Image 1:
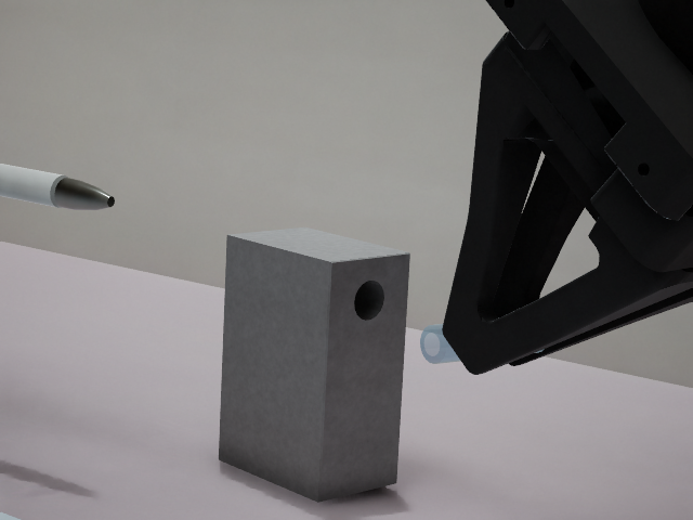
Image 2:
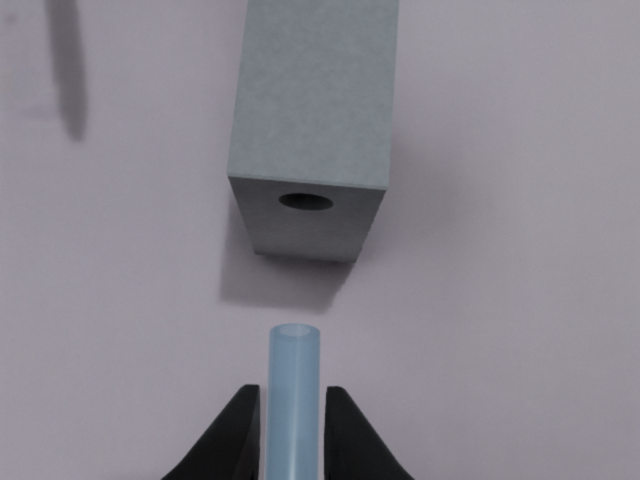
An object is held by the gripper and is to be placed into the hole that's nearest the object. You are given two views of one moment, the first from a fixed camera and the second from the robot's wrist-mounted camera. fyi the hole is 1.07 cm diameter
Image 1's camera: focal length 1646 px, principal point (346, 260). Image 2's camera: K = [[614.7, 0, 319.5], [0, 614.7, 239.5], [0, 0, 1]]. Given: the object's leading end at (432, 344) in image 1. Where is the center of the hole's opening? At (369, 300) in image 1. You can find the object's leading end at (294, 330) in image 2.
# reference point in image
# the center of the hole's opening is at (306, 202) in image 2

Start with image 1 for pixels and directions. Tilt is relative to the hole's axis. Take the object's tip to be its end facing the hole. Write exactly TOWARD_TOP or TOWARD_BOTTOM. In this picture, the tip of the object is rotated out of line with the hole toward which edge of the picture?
TOWARD_BOTTOM
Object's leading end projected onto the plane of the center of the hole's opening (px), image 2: (305, 211)

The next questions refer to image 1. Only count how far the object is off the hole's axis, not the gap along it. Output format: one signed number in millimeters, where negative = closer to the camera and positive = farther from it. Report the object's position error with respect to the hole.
2.0

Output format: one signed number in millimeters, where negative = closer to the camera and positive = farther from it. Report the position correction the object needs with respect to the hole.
-2.0
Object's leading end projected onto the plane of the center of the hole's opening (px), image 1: (367, 325)
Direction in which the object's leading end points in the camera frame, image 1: [-0.70, 0.11, 0.70]
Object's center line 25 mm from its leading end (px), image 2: (291, 466)
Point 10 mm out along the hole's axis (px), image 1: (395, 307)
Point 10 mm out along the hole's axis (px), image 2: (301, 252)
